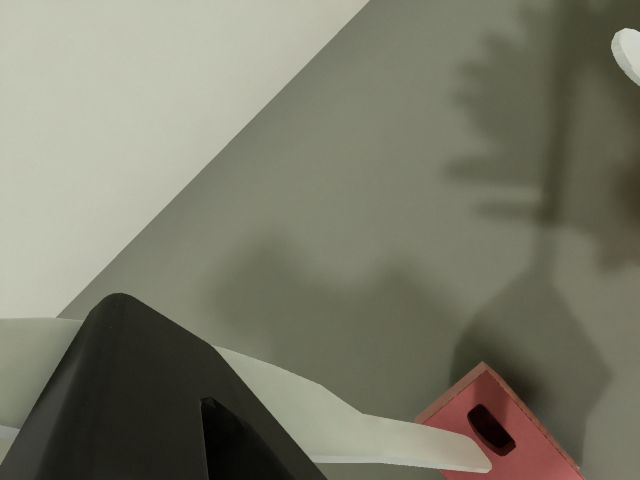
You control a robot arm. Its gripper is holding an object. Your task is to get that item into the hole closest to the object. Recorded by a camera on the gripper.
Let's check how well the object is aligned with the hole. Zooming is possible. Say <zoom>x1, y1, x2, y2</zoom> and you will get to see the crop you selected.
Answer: <zoom>400, 350, 530, 480</zoom>
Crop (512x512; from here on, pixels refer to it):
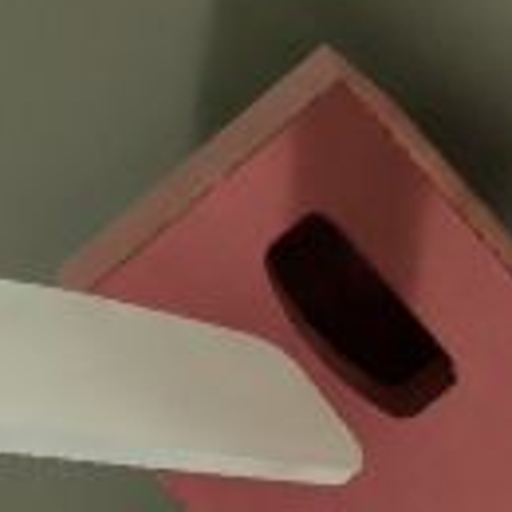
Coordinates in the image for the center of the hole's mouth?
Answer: [352, 321]
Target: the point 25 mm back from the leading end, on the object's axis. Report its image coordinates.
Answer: [234, 398]
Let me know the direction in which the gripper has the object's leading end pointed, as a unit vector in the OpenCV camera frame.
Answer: [0.43, 0.33, 0.84]
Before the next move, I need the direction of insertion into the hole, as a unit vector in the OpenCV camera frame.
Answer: [0.21, 0.09, 0.97]
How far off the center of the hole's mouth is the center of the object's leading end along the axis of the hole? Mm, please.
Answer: Can't tell exactly when looking along the axis: about 0 to 10 mm. A look from the side would settle it.
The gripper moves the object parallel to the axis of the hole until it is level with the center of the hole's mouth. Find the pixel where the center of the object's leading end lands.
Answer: [312, 392]
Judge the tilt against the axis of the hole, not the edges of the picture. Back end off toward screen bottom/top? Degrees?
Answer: Toward screen top, 14°
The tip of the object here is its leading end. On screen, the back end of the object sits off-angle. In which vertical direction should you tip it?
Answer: Down
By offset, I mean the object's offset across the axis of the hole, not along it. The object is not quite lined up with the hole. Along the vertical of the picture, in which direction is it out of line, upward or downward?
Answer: Downward
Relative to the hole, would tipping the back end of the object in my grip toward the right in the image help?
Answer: Yes
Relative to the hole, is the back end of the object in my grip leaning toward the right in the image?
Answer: No
